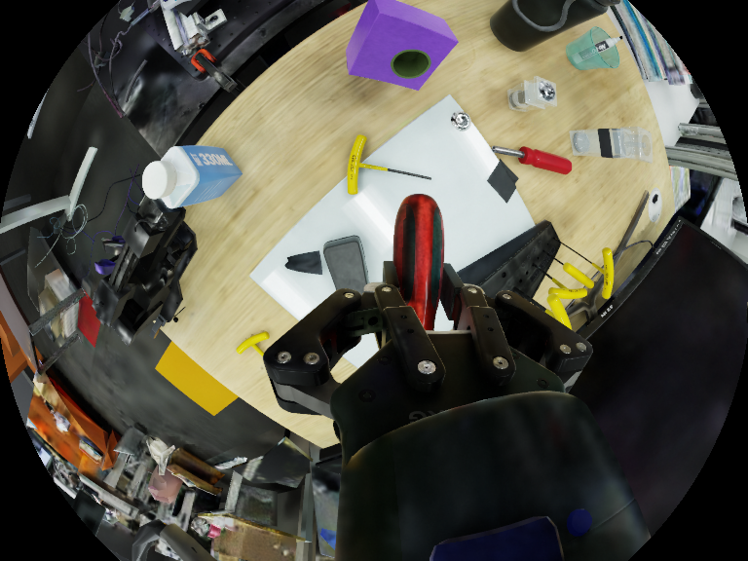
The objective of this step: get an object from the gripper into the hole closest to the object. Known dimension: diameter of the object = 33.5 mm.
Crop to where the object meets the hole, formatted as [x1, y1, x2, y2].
[210, 0, 580, 370]
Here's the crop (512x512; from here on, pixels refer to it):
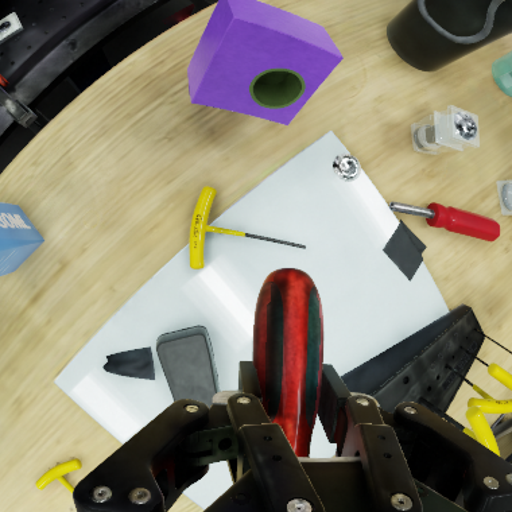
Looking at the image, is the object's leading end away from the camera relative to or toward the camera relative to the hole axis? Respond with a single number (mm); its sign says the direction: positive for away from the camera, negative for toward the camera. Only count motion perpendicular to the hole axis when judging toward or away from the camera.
-15.3
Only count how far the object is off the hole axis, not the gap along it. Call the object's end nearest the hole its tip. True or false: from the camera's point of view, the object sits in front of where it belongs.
True
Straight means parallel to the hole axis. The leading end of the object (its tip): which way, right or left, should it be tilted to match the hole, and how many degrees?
Left, 9°
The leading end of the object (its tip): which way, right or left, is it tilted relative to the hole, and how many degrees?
Right, 9°
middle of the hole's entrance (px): (277, 89)
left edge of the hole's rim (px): (253, 94)
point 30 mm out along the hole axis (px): (285, 113)
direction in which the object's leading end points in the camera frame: [0.05, -0.99, 0.09]
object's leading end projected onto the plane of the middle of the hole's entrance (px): (244, 80)
